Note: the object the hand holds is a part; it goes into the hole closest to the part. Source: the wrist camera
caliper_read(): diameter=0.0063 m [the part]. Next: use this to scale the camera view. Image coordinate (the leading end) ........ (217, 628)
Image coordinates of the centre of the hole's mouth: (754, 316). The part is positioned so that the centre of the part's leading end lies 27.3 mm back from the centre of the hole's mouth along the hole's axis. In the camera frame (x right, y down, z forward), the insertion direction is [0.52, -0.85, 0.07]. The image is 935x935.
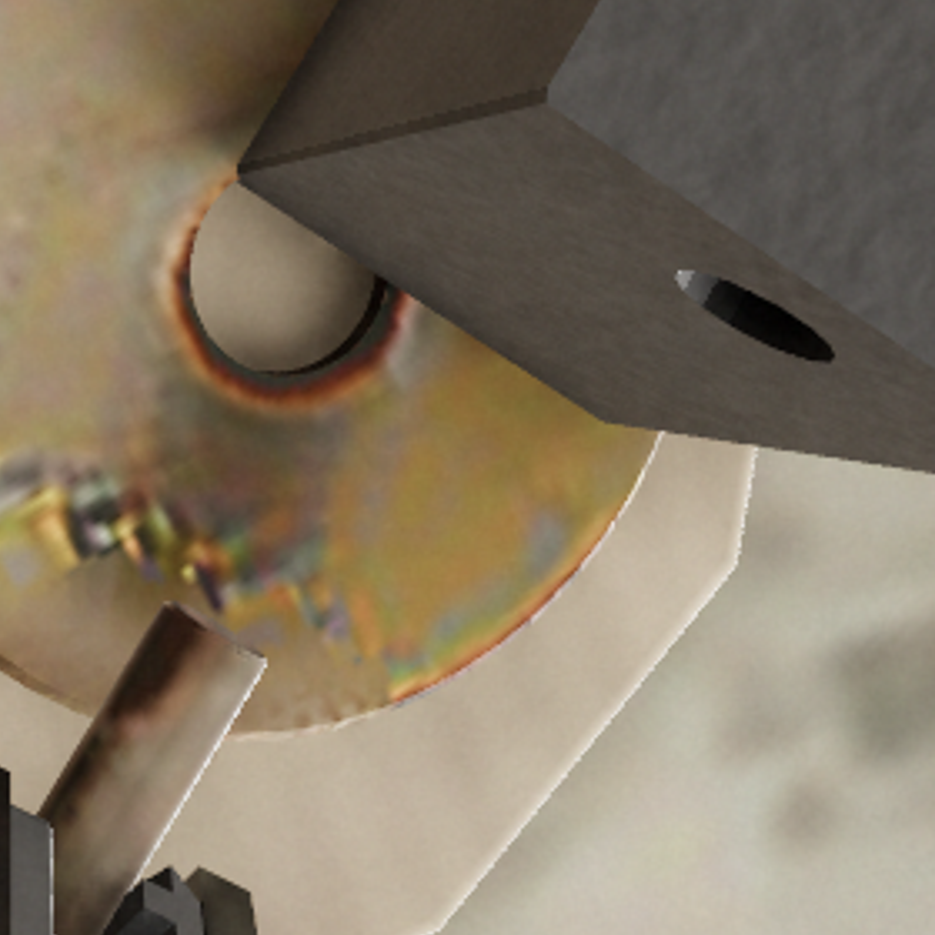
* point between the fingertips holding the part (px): (39, 902)
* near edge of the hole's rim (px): (770, 301)
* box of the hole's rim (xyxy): [676, 270, 833, 362]
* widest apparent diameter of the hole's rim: 179 px
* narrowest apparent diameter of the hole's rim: 41 px
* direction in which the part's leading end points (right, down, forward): [0.51, -0.86, -0.01]
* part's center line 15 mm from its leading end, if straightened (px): (69, 873)
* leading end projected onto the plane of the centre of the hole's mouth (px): (479, 195)
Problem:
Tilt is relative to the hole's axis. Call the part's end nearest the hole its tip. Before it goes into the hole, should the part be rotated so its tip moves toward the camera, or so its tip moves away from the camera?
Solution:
It should be rotated so its tip moves away from the camera.
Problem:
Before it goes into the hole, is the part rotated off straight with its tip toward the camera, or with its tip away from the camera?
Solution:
It's rotated with its tip toward the camera.
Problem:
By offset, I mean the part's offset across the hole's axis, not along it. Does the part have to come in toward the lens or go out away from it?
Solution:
in
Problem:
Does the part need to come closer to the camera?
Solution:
Yes.
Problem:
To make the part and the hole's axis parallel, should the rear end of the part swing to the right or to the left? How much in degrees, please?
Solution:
0 degrees
